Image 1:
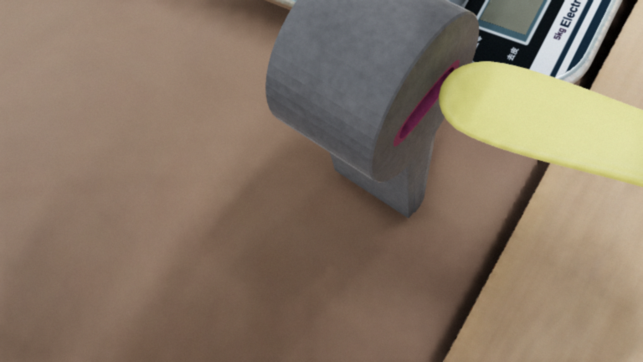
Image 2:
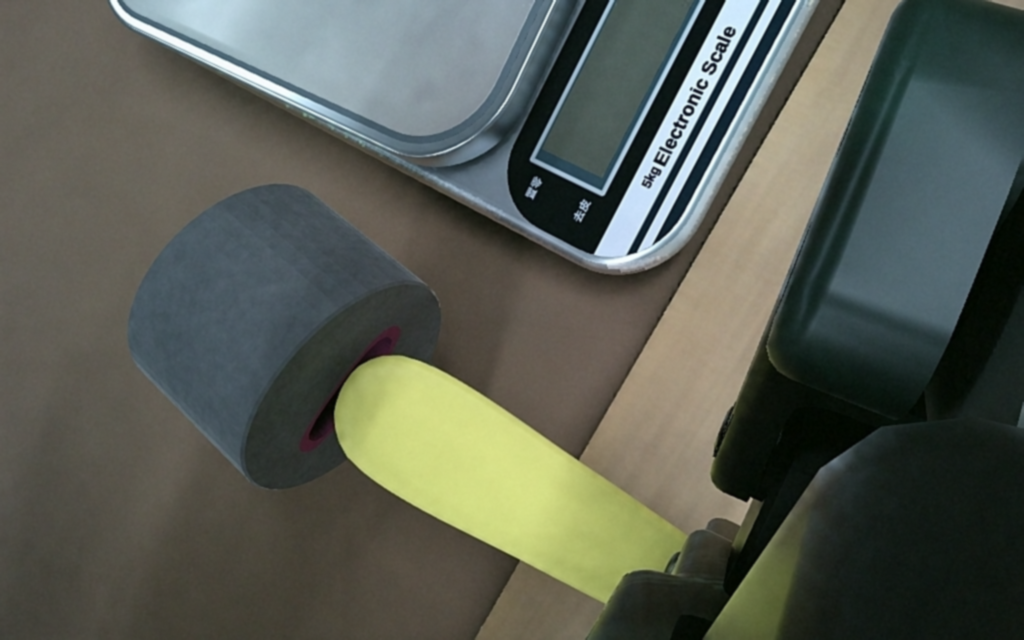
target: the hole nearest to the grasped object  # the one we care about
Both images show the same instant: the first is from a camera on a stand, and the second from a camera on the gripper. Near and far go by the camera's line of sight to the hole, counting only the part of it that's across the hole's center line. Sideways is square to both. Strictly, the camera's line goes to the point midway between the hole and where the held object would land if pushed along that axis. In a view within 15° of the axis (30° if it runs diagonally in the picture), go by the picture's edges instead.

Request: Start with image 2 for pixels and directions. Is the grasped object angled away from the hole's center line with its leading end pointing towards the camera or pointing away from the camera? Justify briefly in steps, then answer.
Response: If it were straight, the grasped object would be seen about 63° from end-on
It's seen about 59° from end-on
Its tail end leans 63 - 59 = 4° towards the camera, so its leading end points away from the camera
Answer: away
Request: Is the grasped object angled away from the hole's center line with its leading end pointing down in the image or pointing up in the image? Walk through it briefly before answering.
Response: Leading end at (344, 387)
50 mm back along its center line: (565, 522)
If it were straight, that would be at (541, 566)
The difference has a component of 48.2 px up in the image
At about 6.07 px/mm, that's 48.2 / 6.07 = 7.9 mm
Its tail end leans asin(7.9 / 50) = 9° that way, so its leading end points down in the image
Answer: down
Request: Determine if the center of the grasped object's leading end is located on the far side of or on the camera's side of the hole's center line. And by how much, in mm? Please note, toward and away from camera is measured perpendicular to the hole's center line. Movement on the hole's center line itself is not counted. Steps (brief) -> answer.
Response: Image 2: leading end at (344, 387), hole at (350, 389)
Image 1: leading end at (442, 84), hole at (427, 102)
Let g be the gap along the axis, d the offset away from image 2's camera, and s the offset downward in image 2
s ≈ 0.5 mm
In image 2 it looks -1.2 mm out along the axis: 0.9 g + 0.44 d = -1.2
In image 1 it looks -5.7 mm across the axis (down is positive): 0.69 d + 0.72 s = -5.7
Solving: g = 3.0 mm, d = -8.8 mm
Answer: 8.8 mm to the camera's side
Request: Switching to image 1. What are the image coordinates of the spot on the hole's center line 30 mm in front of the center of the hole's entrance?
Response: (527, 158)
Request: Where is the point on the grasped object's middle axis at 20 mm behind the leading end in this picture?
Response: (518, 109)
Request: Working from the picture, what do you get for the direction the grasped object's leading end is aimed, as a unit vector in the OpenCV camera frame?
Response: [-0.87, -0.36, 0.34]
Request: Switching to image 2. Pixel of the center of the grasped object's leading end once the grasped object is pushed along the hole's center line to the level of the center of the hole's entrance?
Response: (333, 377)
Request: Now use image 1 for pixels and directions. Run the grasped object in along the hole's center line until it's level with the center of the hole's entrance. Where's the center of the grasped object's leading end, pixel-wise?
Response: (432, 79)
